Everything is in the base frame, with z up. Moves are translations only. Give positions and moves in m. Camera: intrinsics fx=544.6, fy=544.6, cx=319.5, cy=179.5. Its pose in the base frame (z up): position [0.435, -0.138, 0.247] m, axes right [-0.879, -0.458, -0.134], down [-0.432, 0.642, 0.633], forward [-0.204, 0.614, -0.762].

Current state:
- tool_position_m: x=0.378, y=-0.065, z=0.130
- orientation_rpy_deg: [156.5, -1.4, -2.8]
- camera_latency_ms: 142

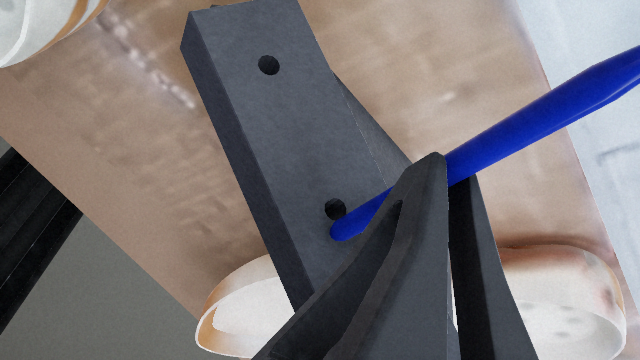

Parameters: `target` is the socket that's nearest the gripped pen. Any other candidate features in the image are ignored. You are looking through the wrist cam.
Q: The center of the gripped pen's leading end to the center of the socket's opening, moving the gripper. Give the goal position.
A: x=0.381, y=-0.068, z=0.122
